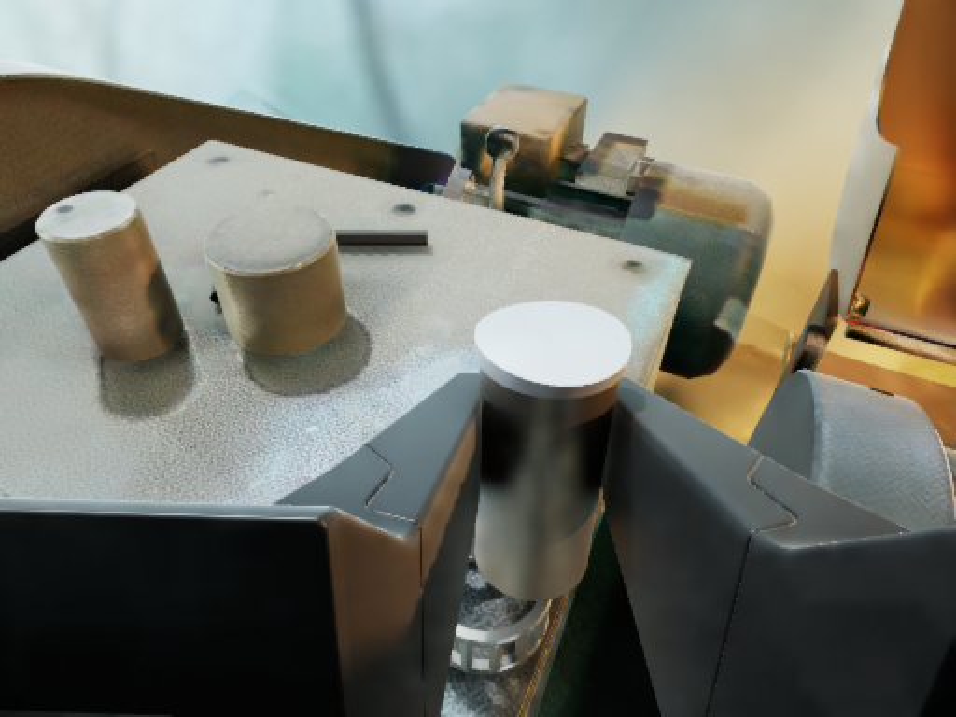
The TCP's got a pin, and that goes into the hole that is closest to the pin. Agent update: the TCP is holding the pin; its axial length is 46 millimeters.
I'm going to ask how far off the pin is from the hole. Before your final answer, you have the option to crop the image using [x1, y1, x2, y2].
[280, 277, 720, 717]
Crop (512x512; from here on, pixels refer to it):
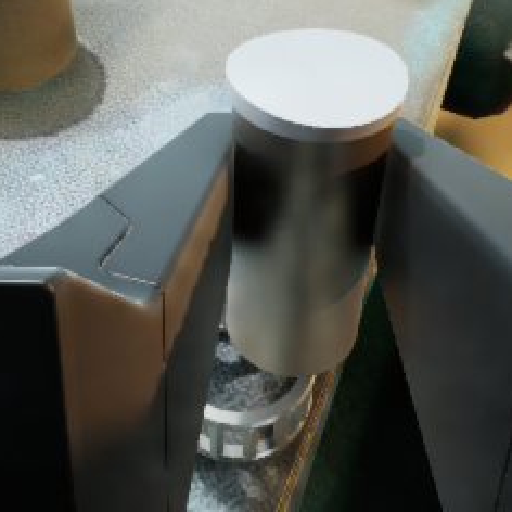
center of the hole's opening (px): (238, 346)
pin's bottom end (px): (291, 323)
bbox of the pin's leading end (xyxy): [226, 274, 356, 379]
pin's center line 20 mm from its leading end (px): (300, 227)
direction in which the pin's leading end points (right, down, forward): [-0.02, 0.83, 0.56]
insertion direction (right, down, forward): [-0.02, 0.73, 0.69]
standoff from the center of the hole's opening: 3.3 mm
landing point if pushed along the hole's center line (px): (289, 334)
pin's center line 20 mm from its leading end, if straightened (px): (302, 245)
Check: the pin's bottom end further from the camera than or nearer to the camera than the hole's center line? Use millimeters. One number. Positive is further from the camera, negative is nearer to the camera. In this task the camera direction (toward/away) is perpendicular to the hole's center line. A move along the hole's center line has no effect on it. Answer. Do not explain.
+3.0
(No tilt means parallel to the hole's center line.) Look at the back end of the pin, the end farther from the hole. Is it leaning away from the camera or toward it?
Away
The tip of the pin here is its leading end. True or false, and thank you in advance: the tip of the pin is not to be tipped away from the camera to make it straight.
False
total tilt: 9°
